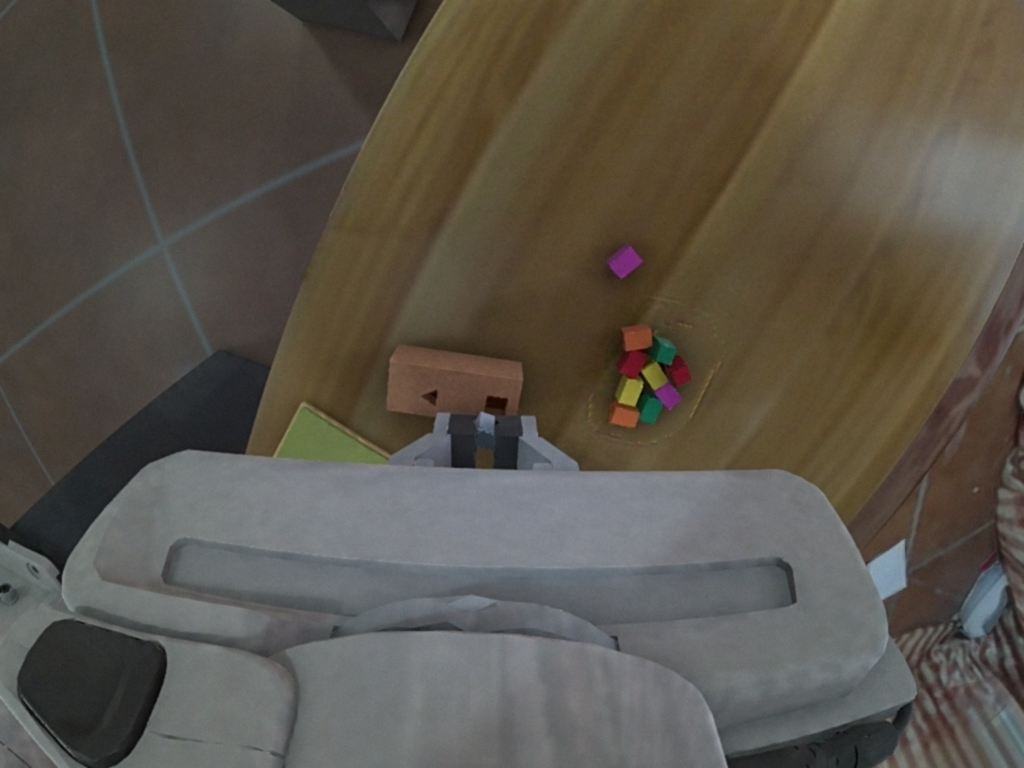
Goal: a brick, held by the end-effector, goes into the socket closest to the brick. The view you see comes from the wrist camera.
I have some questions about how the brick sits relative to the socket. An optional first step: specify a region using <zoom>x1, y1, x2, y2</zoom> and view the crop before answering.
<zoom>440, 370, 540, 470</zoom>
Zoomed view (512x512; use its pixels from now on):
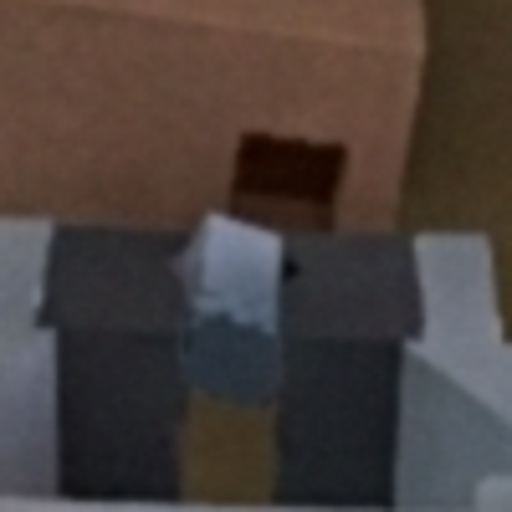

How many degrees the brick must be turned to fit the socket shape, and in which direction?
13° counterclockwise

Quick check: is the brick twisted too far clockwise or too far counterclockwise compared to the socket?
clockwise

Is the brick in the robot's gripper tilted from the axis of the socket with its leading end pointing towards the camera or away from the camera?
towards

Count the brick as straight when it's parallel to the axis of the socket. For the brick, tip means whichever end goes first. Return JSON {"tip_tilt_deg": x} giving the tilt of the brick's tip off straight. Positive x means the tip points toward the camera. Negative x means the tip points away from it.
{"tip_tilt_deg": 8}

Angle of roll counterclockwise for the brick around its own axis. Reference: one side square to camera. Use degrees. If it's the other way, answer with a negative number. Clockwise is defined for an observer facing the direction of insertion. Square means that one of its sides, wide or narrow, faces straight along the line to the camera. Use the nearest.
-18

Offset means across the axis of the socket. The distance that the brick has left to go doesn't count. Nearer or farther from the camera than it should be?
farther

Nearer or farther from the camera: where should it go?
nearer

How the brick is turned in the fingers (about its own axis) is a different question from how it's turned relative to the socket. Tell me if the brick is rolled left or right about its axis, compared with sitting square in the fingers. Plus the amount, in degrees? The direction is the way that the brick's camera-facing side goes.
right, 19 deg
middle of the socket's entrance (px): (287, 188)
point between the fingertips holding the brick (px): (234, 304)
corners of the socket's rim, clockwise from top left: (240, 131), (350, 147), (333, 245), (224, 229)
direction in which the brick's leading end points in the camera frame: [-0.01, -0.53, 0.85]
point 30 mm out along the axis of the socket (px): (282, 390)
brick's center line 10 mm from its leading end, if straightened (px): (234, 333)
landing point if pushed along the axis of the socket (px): (241, 222)
